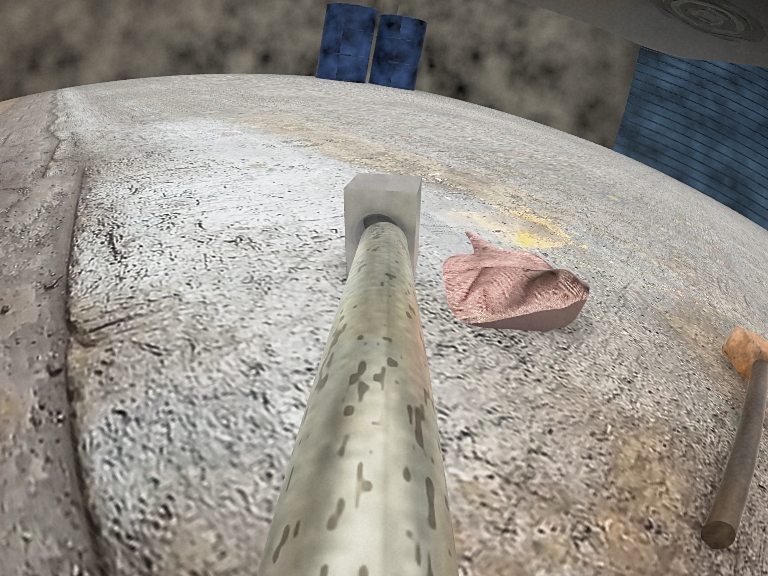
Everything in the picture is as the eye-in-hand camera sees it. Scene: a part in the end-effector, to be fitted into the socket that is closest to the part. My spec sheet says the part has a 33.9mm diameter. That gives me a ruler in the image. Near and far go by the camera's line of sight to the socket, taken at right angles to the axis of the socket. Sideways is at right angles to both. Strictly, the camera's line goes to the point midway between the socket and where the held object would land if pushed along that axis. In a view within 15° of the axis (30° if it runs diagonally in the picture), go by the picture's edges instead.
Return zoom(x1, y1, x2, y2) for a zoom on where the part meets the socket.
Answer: zoom(290, 180, 470, 360)
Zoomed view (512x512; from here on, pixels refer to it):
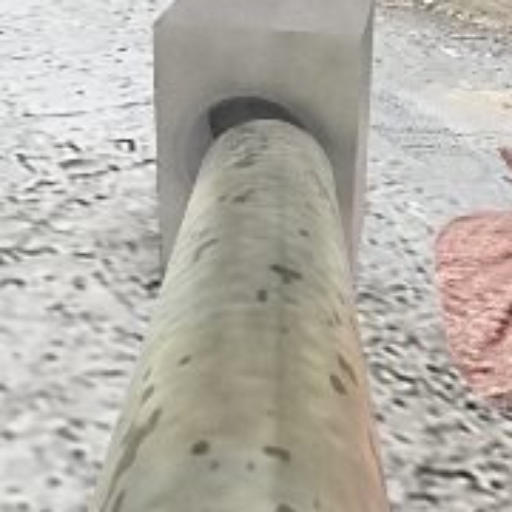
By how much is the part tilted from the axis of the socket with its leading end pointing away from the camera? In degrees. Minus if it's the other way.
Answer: 13
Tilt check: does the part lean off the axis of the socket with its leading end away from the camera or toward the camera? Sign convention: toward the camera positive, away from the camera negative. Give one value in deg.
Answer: -13
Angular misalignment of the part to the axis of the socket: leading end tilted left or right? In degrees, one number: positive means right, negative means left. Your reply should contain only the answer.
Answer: -4
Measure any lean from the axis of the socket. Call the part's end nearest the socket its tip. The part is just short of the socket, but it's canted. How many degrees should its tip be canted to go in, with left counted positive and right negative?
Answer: -4°
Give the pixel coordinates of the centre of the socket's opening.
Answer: [249, 159]
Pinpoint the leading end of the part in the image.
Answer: [265, 185]
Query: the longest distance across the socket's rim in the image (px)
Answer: 134 px
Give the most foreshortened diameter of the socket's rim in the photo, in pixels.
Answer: 121 px
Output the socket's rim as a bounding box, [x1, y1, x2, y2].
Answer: [184, 96, 316, 219]
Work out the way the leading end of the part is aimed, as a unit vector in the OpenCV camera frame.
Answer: [0.02, -0.34, 0.94]
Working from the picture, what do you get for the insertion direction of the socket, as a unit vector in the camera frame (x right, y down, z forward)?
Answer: [0.16, -0.50, 0.85]
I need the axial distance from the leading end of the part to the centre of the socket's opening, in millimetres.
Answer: 11.1 mm
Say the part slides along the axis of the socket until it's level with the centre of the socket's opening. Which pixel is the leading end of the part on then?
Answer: [272, 168]
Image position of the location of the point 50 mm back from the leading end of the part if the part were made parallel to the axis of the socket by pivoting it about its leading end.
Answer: [228, 281]
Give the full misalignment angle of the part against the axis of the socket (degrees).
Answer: 13°
